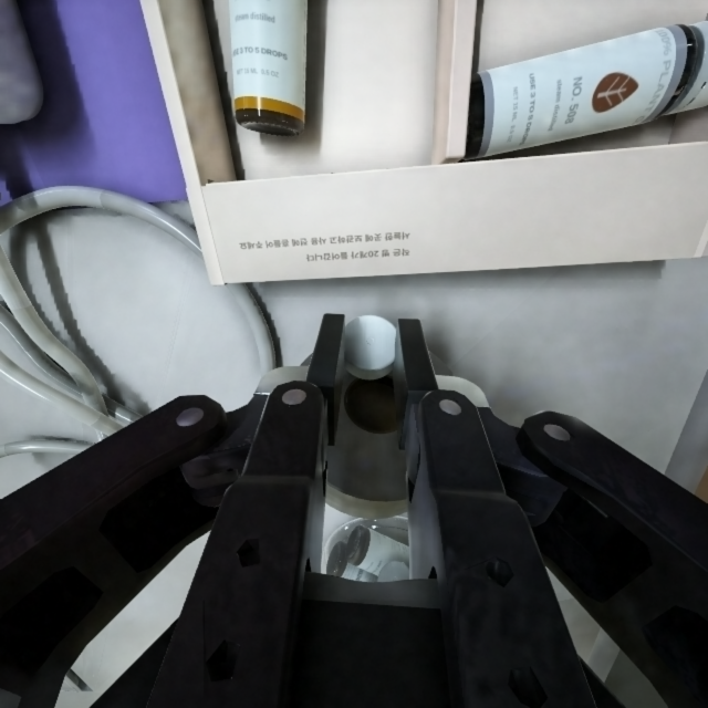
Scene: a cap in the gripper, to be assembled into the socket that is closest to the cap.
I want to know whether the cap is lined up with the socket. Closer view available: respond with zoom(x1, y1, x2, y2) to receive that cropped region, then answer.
zoom(290, 290, 470, 470)
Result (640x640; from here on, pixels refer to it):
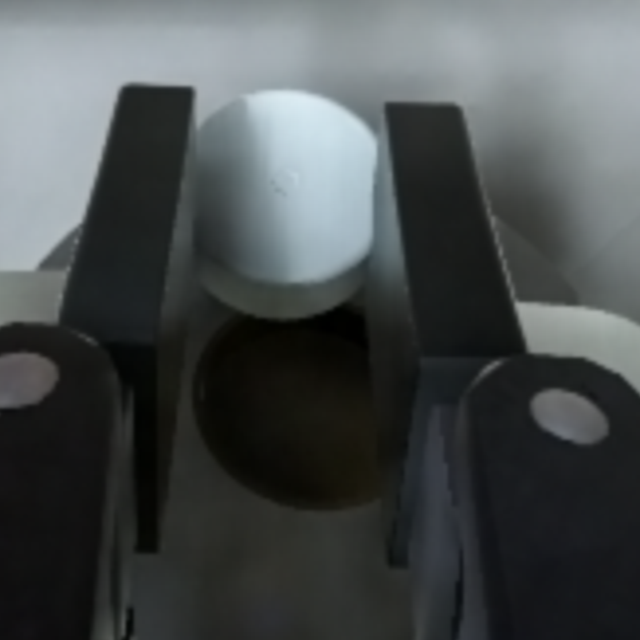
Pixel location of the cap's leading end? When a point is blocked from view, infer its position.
(281, 222)
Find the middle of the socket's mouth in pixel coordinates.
(313, 395)
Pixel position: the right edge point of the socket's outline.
(424, 417)
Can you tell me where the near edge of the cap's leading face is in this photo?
(262, 318)
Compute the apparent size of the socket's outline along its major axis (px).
225
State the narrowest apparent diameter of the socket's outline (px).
195
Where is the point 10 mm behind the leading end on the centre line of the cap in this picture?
(285, 181)
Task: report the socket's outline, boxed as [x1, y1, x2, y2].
[202, 302, 425, 500]
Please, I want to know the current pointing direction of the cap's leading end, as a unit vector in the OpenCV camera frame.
[0.00, 0.39, 0.92]
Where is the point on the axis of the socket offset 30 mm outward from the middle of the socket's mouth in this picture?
(352, 229)
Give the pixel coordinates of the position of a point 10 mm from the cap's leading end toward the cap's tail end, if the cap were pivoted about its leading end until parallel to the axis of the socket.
(290, 160)
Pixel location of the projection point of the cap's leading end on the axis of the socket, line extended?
(330, 324)
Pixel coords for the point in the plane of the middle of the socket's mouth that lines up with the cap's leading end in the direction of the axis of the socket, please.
(269, 298)
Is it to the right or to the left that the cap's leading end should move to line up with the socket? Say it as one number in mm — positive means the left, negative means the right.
-6.9
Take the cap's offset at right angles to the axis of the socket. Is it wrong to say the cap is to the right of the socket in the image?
Yes
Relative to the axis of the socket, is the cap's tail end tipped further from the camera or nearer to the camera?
Nearer
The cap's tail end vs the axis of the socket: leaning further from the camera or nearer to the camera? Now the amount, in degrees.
15° nearer
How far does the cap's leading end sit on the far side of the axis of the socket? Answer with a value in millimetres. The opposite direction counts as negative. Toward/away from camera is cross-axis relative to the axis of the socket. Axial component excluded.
11.5
